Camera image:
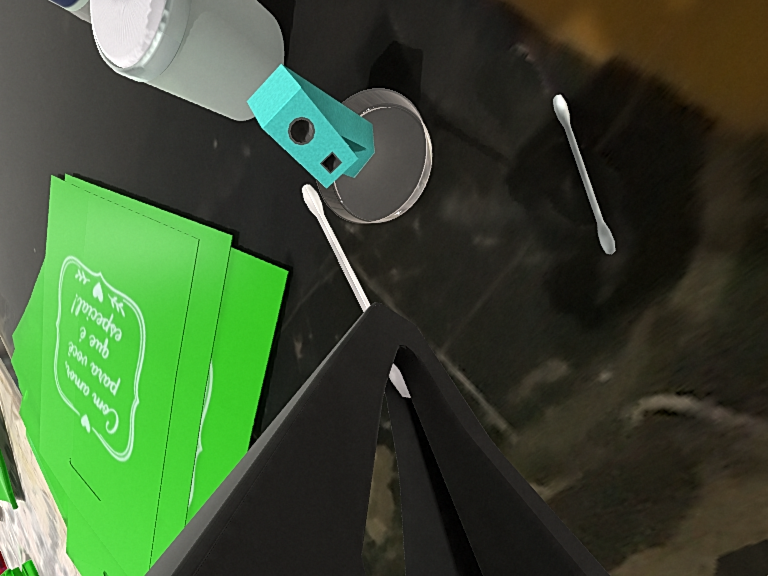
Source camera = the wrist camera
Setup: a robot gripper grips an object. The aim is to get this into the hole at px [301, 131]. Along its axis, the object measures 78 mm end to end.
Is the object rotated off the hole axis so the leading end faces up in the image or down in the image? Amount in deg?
up, 3°
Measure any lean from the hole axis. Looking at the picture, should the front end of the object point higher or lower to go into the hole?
lower
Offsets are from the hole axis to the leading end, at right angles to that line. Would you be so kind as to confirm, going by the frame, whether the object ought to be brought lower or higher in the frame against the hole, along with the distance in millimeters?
Higher, 5 mm
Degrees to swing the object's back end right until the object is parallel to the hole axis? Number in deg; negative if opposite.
2
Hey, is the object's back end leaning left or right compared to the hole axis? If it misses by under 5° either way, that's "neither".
neither
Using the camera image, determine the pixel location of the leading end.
[305, 186]
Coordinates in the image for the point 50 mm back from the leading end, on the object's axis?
[362, 298]
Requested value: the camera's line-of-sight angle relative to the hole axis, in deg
29°
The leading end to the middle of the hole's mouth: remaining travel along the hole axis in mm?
26 mm
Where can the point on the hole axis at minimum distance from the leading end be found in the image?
[326, 166]
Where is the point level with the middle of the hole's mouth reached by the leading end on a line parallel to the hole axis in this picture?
[283, 149]
